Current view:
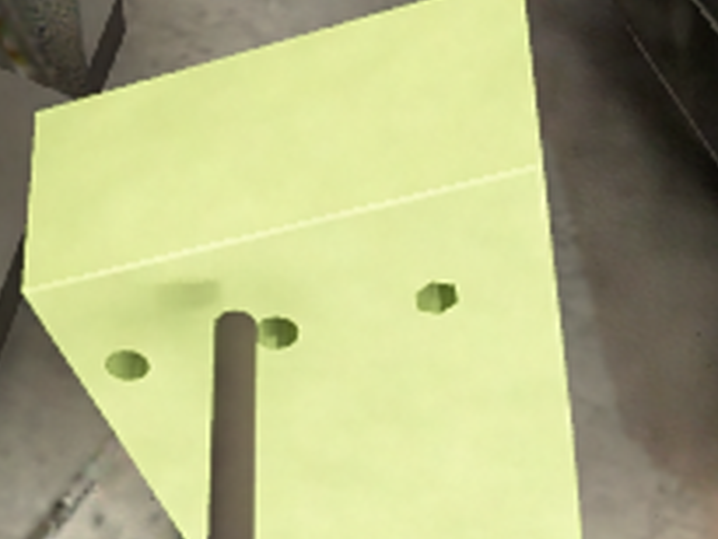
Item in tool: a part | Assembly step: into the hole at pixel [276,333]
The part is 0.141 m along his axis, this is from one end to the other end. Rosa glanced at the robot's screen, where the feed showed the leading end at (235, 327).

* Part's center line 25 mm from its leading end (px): (232, 489)
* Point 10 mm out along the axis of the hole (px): (276, 395)
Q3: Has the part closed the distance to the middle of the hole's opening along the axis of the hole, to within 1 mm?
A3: No
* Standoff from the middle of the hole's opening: 7.7 mm
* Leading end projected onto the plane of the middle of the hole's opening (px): (236, 277)
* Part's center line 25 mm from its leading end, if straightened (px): (233, 498)
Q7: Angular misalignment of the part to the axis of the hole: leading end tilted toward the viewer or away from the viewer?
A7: Away
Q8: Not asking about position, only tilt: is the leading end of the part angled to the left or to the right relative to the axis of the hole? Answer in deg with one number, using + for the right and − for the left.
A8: 0
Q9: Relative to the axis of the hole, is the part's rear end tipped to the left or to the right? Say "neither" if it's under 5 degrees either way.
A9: neither
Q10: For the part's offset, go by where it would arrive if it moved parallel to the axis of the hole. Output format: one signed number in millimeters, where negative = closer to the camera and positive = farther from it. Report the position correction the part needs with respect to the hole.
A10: 9.9
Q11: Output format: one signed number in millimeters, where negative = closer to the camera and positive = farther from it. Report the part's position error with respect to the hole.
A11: -9.9
